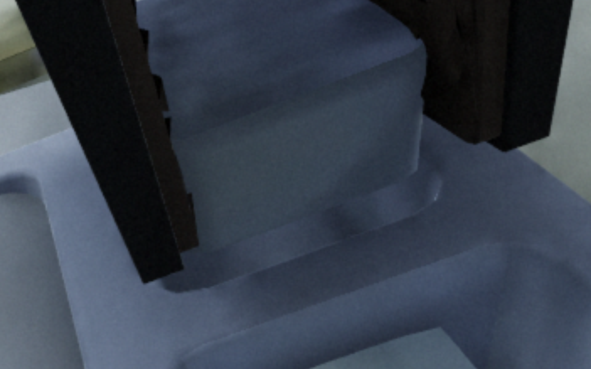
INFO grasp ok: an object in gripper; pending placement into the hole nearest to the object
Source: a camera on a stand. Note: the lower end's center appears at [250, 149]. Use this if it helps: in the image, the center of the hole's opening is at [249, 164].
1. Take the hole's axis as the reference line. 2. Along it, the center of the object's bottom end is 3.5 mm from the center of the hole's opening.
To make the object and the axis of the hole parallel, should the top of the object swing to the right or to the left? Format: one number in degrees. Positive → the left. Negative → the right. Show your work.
Lower end at [250, 149]
10 mm back along its center line: [241, 82]
If it were straight, that would be at [239, 81]
The difference has a component of 1.8 px to the right
At about 8.84 px/mm, that's 1.8 / 8.84 = 0.2 mm
Its top leans asin(0.2 / 10) = 1° that way, so its lower end points to the left
Answer: 1

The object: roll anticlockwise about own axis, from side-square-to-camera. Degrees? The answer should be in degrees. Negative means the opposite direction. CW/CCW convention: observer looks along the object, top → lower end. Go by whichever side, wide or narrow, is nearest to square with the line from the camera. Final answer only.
18

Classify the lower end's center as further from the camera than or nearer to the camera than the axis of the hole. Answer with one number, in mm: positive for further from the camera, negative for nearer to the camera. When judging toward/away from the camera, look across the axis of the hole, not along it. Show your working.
Lower end at [250, 149], hole at [249, 164]
Gap along the axis ≈ 3.5 mm
Pushed straight in, it lands at [254, 170]
Its miss has a component of 6.9 px nearer to the camera
Scale that way ≈ 4.63 px/mm
Offset = 6.9 / 4.63 = 1.5 mm
Answer: -1.5

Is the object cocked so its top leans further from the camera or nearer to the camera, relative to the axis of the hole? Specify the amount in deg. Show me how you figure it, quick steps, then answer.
If it were straight, the object would be seen about 54° from end-on
It's seen about 52° from end-on
Its top leans 54 - 52 = 2° nearer to the camera, so its lower end points further from the camera
Answer: nearer, 2°
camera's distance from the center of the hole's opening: 9.0 cm
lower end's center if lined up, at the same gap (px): [245, 143]
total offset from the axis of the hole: 1.6 mm
